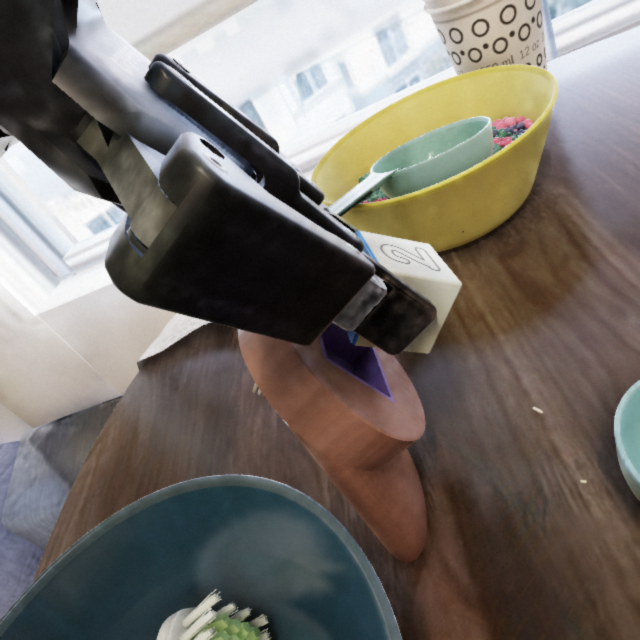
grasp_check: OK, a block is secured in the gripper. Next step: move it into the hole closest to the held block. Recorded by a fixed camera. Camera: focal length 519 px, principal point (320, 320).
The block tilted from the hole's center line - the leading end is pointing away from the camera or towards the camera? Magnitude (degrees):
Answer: away, 15°

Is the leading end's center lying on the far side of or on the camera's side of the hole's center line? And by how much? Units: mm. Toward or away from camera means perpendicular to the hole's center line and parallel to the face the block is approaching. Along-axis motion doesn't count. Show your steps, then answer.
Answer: Leading end at (379, 326), hole at (352, 351)
Gap along the axis ≈ 14.6 mm
Pushed straight in, it lands at (352, 351)
Its miss has a component of 0.3 px away from the camera
Scale that way ≈ 0.87 px/mm
Offset = 0.3 / 0.87 = 0.3 mm
So: far side, 0.3 mm

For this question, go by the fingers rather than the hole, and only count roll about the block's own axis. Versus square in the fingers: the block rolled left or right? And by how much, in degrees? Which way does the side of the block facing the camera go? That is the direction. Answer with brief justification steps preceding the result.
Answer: Across its leading end, its midline runs from (340, 321) to (415, 331)
Square in the fingers, that would run from (340, 321) to (415, 330)
So it's rolled about 1° left
So: left, 1°

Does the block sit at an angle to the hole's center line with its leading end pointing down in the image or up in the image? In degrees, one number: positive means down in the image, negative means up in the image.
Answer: 21

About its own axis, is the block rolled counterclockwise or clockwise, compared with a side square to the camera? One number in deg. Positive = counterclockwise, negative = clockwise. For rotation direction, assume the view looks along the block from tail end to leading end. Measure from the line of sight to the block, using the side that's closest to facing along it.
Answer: 30

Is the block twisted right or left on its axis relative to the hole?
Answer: right

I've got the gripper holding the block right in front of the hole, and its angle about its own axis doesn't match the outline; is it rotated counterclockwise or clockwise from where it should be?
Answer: It's rotated 4° counterclockwise from where it should be.
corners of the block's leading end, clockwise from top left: (331, 299), (402, 309), (430, 355), (351, 346)
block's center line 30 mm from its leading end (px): (408, 256)
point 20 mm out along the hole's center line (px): (389, 317)
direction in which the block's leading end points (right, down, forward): [-0.28, 0.82, 0.50]
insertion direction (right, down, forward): [-0.66, 0.67, 0.34]
